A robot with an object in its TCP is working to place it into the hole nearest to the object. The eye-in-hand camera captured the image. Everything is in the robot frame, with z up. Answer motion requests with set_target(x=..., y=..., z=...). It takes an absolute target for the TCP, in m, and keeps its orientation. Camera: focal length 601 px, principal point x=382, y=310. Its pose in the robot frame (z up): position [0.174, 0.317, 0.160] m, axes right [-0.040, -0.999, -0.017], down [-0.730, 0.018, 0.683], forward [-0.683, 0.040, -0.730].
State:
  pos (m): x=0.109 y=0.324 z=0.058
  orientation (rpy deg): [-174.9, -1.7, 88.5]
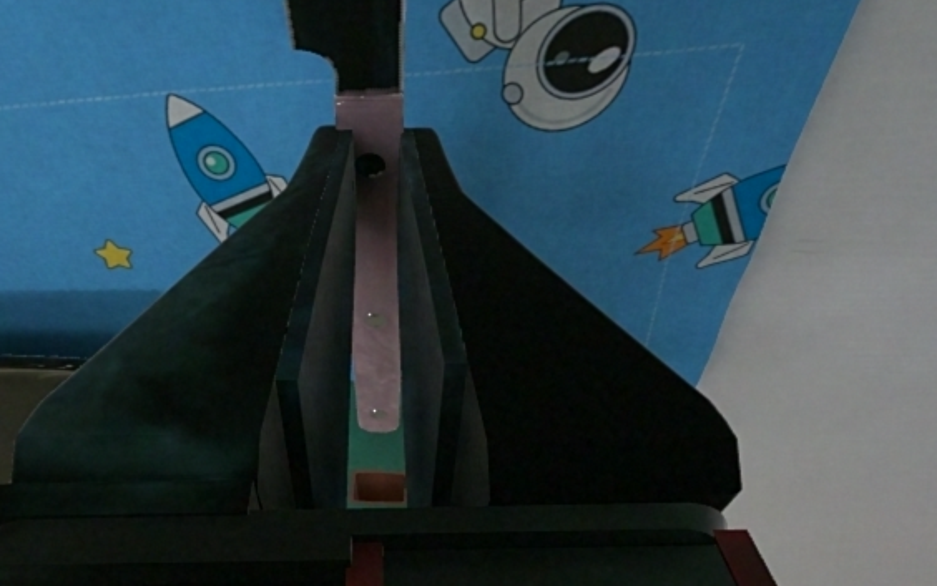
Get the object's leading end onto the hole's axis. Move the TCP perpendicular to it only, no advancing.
set_target(x=0.109, y=0.325, z=0.063)
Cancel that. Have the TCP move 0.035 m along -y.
set_target(x=0.109, y=0.289, z=0.058)
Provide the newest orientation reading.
[-174.9, -1.7, 88.5]
